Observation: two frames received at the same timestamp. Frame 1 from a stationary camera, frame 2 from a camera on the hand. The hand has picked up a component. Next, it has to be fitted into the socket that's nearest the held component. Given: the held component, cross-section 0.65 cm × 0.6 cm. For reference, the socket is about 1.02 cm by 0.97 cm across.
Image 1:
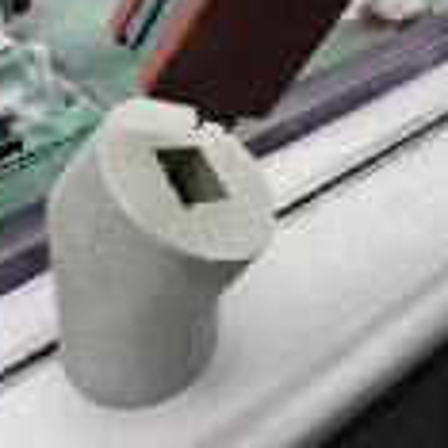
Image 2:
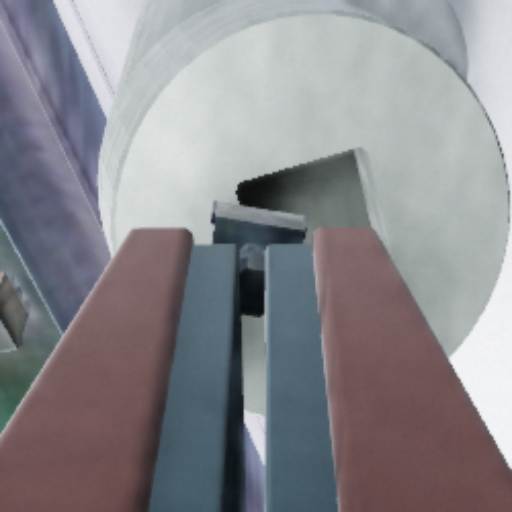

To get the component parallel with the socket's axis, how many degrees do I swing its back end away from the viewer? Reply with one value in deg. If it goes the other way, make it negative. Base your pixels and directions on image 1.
-3
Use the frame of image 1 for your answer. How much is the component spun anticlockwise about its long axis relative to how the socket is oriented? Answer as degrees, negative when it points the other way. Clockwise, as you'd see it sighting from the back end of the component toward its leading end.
-23
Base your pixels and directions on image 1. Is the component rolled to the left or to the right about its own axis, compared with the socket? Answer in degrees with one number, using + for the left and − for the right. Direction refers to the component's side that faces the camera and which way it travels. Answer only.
23
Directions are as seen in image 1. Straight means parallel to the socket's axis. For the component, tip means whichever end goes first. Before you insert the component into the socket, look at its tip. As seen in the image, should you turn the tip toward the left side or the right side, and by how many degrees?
The left side, 9 degrees
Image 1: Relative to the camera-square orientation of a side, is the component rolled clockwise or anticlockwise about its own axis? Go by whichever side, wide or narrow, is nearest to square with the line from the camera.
Anticlockwise
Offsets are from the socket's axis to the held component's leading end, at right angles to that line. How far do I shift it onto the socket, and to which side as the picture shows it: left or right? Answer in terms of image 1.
3.6 mm to the right
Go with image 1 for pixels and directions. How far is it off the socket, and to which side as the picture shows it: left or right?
3.6 mm to the left
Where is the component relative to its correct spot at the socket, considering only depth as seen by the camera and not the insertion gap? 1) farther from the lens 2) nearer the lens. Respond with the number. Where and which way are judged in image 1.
1
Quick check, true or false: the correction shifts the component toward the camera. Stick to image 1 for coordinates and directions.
True
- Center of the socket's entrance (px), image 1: (191, 174)
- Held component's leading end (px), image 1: (206, 118)
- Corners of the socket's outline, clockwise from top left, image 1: (151, 149), (199, 145), (231, 199), (183, 205)
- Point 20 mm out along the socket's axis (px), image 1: (268, 83)
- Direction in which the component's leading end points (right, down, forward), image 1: [-0.47, 0.82, 0.34]
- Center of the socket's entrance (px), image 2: (316, 228)
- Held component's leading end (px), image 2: (254, 244)
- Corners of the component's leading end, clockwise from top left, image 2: (213, 199), (305, 214), (293, 287), (203, 273)
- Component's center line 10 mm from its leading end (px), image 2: (253, 290)
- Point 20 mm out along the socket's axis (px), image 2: (373, 296)
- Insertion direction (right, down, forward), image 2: [-0.19, -0.45, 0.87]
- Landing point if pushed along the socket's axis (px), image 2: (241, 225)
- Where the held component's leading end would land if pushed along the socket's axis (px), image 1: (184, 145)
